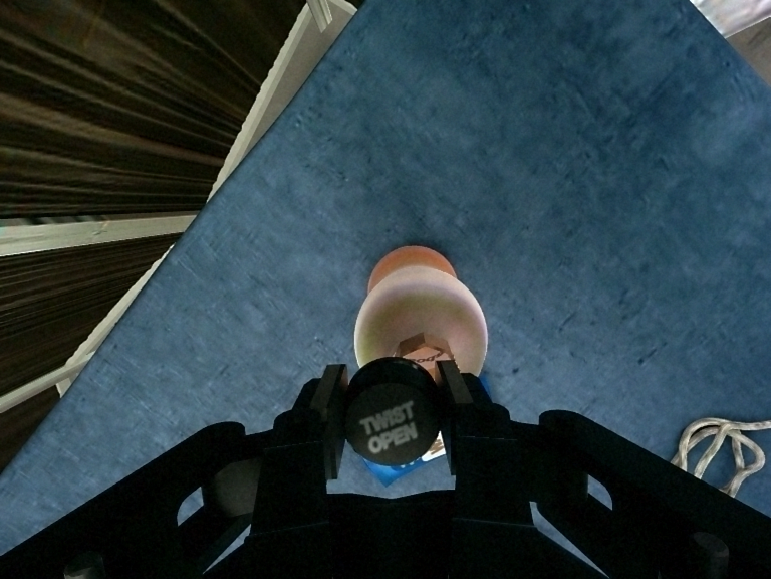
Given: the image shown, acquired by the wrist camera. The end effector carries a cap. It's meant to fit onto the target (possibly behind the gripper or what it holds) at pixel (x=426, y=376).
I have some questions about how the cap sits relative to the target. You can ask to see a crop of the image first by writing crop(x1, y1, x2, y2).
crop(290, 250, 530, 490)
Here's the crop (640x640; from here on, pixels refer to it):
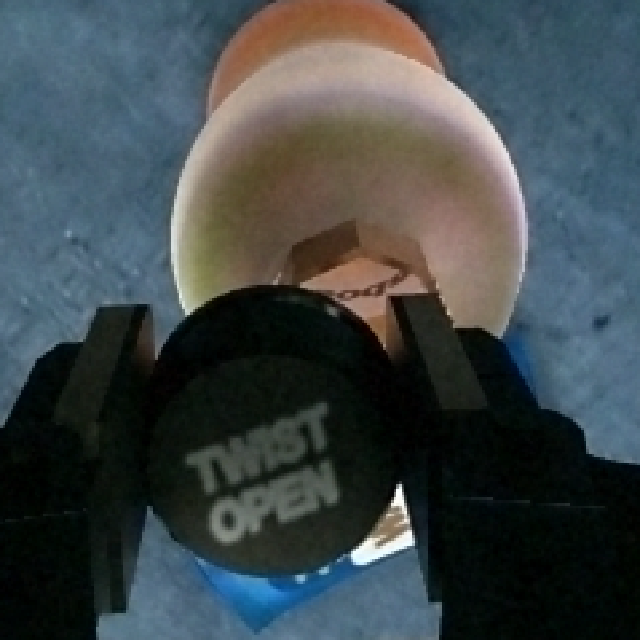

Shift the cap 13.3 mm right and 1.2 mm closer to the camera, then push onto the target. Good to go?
Yes. It's already straight, so go ahead.
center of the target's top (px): [363, 337]
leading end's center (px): [272, 400]
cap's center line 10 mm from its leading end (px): [273, 439]
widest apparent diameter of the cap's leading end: 248 px
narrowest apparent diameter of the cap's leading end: 227 px
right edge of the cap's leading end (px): [396, 389]
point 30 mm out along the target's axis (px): [383, 439]
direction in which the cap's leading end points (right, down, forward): [0.01, -0.22, 0.97]
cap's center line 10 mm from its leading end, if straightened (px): [272, 437]
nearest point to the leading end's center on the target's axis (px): [372, 383]
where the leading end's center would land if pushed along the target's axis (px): [272, 353]
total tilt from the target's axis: 1 degree
